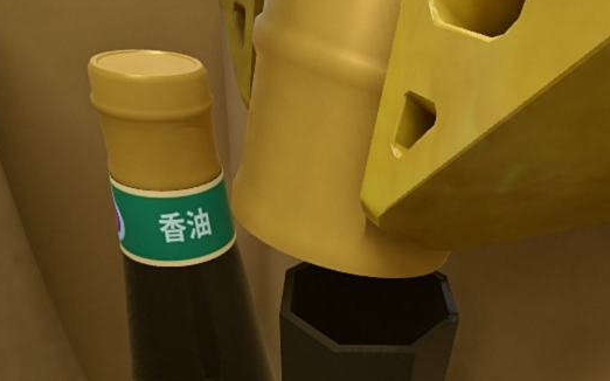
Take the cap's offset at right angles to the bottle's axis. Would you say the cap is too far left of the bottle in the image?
Yes

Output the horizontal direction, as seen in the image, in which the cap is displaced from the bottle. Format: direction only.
left

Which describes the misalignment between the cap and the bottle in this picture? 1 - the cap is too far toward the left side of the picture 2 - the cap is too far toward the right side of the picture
1

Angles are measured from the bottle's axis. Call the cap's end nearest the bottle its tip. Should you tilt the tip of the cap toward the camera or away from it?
away

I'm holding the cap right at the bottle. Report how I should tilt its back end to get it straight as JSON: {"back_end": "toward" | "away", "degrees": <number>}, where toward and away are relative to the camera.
{"back_end": "toward", "degrees": 8.3}

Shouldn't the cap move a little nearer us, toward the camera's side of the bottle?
Yes

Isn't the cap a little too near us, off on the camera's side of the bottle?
No

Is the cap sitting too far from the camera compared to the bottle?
Yes

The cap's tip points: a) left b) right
a

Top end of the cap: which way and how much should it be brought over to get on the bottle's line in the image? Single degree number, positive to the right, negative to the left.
-10.2°

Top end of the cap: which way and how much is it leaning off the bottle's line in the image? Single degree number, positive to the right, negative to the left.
10.2°
